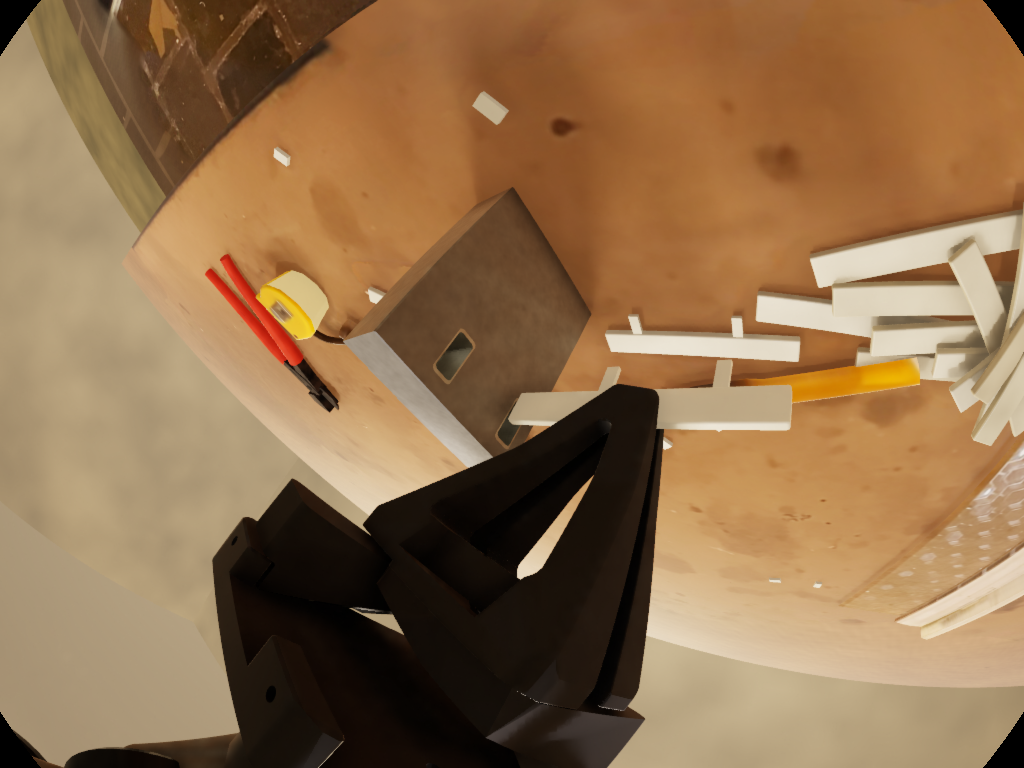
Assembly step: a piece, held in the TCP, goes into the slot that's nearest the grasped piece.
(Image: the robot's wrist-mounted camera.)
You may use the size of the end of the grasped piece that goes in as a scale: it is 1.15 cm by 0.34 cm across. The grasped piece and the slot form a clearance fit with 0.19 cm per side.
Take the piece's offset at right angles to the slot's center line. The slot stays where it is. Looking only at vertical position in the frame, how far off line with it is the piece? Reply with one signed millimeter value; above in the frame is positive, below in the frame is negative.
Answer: +5.1 mm
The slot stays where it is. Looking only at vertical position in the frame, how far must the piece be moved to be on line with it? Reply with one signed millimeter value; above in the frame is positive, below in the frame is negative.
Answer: -5.1 mm
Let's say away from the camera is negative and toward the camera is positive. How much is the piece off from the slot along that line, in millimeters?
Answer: +1.6 mm
